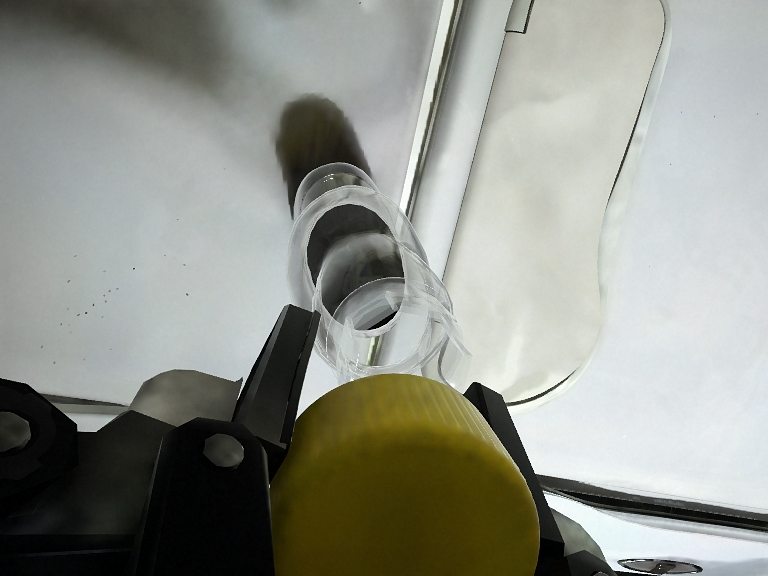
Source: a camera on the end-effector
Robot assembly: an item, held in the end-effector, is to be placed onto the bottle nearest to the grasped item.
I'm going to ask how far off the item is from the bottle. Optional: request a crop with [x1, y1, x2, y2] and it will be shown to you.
[80, 106, 550, 576]
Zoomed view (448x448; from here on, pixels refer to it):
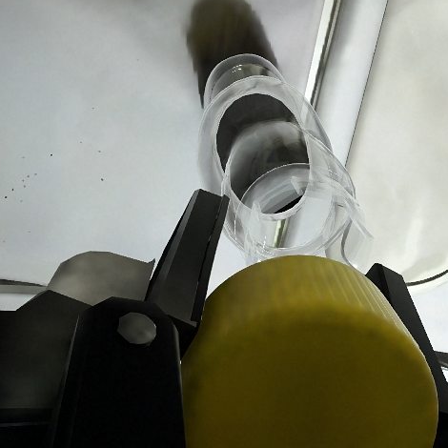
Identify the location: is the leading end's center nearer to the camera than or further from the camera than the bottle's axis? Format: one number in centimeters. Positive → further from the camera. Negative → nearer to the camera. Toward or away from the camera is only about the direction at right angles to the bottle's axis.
0.3
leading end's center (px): [293, 357]
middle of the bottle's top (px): [310, 251]
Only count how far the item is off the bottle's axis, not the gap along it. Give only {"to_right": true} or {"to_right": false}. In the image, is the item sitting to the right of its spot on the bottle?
{"to_right": false}
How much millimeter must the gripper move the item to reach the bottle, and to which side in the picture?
9 mm to the right
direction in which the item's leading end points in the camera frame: [-0.13, -0.20, 0.97]
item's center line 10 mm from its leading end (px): [303, 399]
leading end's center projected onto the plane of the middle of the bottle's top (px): [275, 277]
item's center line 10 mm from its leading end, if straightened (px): [303, 400]
